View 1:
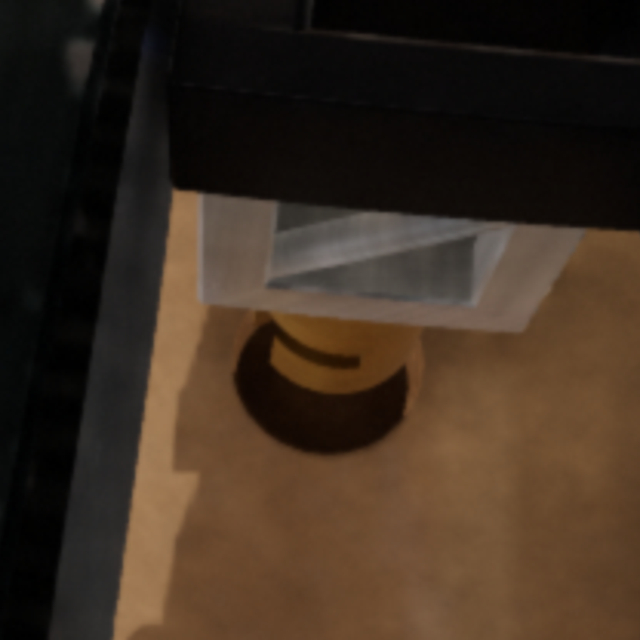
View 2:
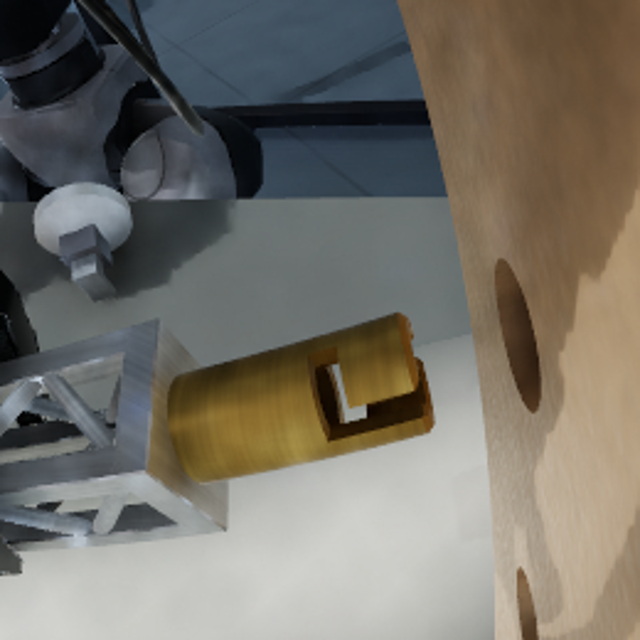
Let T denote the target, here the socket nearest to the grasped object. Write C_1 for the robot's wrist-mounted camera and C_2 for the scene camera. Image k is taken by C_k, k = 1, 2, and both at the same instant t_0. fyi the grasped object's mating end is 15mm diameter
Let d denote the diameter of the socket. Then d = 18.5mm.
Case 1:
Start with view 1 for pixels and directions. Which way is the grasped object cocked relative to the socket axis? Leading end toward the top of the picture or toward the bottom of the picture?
down
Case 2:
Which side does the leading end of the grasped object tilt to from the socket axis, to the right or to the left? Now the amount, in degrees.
left, 2°
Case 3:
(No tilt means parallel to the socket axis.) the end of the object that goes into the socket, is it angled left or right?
left
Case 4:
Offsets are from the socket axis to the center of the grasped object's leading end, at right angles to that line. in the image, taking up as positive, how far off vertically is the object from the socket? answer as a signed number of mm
+2.0 mm
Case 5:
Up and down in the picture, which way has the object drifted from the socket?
Up
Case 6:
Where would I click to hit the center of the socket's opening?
(328, 361)
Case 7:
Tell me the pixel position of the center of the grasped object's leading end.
(335, 317)
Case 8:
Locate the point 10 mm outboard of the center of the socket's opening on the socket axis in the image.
(333, 342)
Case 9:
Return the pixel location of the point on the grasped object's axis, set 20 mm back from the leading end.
(358, 231)
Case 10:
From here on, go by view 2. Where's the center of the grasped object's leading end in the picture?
(421, 370)
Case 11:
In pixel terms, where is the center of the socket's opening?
(516, 335)
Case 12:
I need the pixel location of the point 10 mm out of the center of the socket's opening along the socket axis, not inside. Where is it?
(436, 357)
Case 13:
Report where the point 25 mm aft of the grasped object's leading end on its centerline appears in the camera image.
(229, 420)
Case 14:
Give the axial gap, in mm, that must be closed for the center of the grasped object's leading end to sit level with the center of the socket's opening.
11.9 mm
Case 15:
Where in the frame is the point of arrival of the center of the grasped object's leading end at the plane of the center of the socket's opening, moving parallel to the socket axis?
(516, 345)
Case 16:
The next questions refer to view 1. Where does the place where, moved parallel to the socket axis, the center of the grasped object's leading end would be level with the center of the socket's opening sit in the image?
(329, 341)
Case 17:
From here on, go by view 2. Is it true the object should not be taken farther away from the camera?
Yes
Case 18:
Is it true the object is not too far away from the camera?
No
